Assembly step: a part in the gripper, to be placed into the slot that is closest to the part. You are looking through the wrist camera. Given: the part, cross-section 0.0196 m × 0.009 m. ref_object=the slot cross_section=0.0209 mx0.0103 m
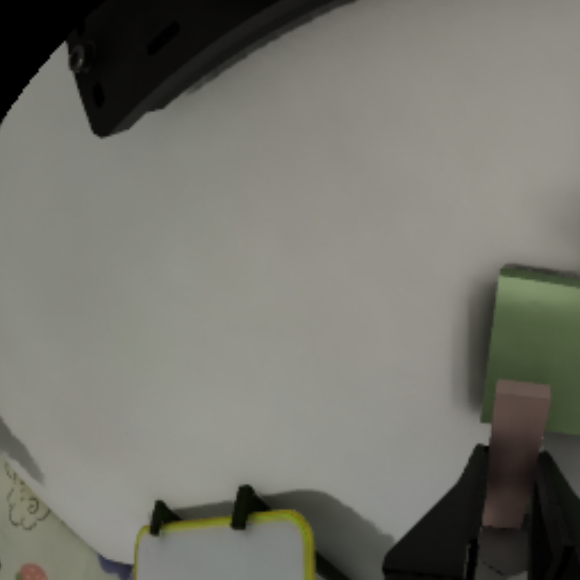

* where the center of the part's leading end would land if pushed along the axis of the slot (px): (500,522)
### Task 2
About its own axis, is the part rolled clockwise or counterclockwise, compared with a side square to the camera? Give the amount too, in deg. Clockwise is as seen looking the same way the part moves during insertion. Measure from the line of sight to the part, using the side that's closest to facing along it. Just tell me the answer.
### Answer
counterclockwise, 5.8°
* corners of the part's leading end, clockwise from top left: (481,510), (520,514), (520,529), (479,525)
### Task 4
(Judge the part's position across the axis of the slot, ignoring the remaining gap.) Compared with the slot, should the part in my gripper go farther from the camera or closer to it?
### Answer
It should go farther from the camera.
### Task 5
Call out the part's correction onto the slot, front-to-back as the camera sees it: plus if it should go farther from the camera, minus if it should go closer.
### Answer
+2 mm
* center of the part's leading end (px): (500,520)
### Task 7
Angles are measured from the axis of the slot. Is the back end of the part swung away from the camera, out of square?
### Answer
Yes
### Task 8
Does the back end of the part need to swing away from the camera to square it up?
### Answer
No
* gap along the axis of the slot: 2 mm
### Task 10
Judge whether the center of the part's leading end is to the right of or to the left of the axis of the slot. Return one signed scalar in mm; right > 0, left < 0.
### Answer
-5
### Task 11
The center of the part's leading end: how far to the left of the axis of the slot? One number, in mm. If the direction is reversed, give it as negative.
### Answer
5
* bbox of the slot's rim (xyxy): [488, 510, 531, 531]
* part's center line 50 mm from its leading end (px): (514,442)
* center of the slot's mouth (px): (510,520)
